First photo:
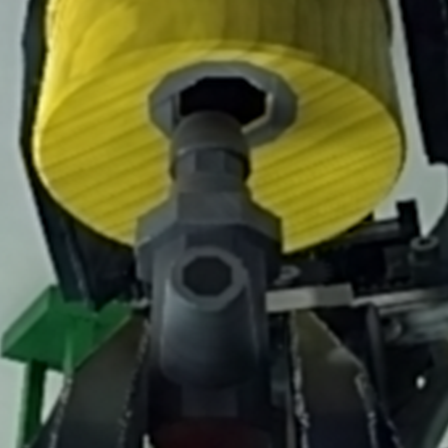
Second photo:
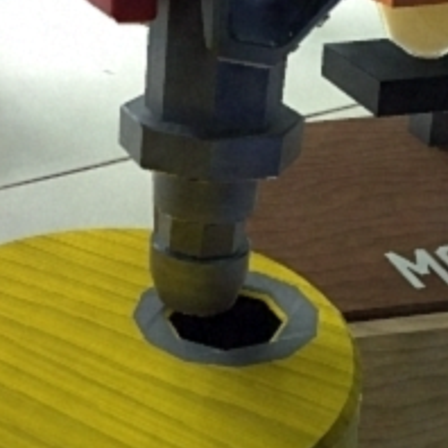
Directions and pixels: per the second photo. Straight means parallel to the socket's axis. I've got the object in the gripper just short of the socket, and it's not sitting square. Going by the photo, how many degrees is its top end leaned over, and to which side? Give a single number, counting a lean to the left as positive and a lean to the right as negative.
-4°
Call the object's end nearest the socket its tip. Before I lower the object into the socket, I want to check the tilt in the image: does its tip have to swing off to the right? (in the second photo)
Yes
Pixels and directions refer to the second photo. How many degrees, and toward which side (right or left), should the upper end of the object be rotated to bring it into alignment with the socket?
4° to the left
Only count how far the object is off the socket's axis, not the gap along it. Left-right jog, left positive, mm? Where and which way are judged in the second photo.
-4 mm
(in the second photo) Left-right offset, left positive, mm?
4 mm
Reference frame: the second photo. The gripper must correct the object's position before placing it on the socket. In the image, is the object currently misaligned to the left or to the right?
To the left
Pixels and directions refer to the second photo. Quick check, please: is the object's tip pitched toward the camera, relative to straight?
Yes
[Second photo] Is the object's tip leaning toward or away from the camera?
It's leaning toward the camera.
